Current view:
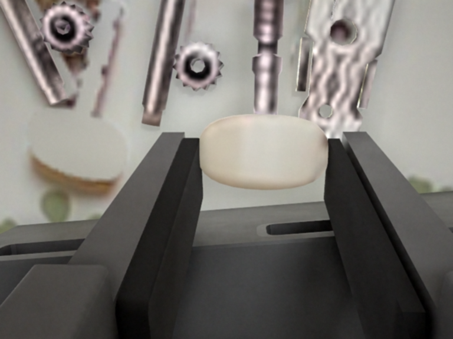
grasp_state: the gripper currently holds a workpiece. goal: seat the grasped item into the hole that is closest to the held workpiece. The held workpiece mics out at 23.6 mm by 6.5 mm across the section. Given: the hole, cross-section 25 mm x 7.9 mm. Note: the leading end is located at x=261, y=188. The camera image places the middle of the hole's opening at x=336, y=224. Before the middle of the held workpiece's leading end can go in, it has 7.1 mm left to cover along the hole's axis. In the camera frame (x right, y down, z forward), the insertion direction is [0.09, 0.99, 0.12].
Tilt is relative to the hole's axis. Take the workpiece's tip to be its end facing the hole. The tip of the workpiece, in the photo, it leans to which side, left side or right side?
left

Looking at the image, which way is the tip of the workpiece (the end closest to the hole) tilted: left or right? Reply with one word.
left

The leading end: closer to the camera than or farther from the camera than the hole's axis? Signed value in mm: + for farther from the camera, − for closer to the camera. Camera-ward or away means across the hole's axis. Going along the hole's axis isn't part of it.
+1.6

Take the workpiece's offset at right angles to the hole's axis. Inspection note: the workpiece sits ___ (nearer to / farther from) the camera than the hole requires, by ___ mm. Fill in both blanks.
Farther from, 1.6 mm

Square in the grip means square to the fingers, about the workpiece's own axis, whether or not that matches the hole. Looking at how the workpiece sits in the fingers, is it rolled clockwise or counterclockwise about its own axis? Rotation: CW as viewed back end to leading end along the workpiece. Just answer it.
Counterclockwise

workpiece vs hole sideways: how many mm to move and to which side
12.8 mm, right

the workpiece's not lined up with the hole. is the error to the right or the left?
to the left

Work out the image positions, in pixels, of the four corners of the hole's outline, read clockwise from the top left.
x=265, y=224, x=400, y=214, x=416, y=224, x=267, y=235

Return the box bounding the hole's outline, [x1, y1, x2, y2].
[265, 214, 416, 235]

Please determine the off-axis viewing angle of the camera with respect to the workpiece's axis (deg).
81°

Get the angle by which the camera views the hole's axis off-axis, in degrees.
75°

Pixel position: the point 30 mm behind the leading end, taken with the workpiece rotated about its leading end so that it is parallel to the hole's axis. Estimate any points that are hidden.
x=247, y=21

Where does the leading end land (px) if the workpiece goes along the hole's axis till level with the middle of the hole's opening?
x=264, y=226
